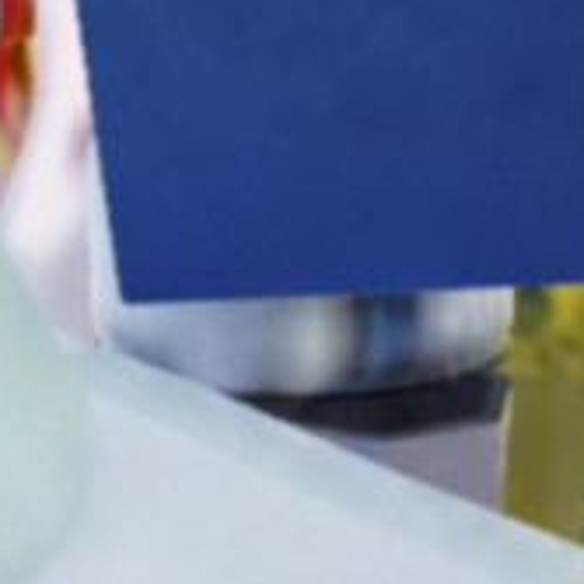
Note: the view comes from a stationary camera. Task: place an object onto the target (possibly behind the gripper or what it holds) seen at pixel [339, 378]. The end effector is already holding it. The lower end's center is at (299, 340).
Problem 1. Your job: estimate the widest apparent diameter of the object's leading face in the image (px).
418
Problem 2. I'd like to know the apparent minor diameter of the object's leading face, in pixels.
110
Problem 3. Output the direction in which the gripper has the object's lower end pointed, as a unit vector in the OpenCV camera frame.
[0.06, 0.98, 0.17]
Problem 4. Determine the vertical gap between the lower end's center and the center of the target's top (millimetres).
2.3
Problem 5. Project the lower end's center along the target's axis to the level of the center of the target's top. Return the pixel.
(297, 368)
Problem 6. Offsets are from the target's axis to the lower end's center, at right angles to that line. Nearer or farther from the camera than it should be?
farther
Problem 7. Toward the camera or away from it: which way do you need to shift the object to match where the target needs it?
Toward
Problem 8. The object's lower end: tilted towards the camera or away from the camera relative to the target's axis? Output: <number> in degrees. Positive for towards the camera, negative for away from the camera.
2
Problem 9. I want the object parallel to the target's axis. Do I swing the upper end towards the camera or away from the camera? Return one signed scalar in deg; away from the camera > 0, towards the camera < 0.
-2
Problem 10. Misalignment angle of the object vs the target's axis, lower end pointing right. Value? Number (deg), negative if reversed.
4
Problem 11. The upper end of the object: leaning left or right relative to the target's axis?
Left
